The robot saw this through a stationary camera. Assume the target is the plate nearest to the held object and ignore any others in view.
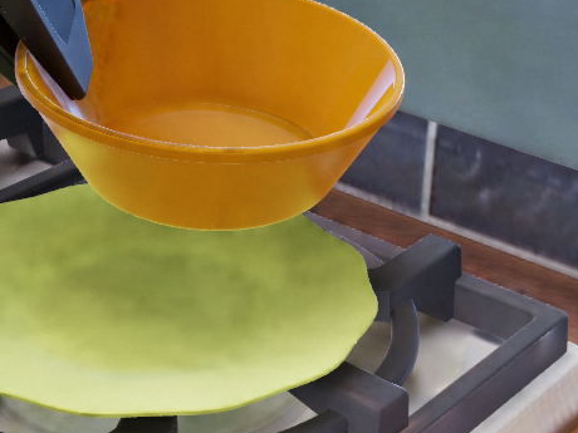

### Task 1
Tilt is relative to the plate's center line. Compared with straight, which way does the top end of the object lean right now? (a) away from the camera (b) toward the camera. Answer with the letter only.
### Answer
b

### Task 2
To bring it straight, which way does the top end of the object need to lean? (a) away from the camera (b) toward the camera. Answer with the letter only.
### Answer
a

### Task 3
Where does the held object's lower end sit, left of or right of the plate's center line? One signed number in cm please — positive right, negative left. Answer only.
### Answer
1.0

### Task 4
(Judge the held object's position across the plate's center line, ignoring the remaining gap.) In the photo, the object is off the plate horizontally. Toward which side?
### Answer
The right side
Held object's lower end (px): (208, 169)

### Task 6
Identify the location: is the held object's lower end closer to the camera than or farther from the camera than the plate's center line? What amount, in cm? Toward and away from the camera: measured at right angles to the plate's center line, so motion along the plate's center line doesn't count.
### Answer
1.3 cm farther
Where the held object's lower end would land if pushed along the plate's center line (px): (209, 254)
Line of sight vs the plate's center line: 60.0°
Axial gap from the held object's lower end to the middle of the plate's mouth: 2.1 cm
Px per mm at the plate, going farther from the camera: 2.4
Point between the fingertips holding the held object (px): (69, 87)
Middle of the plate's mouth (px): (161, 283)
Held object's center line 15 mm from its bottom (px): (211, 107)
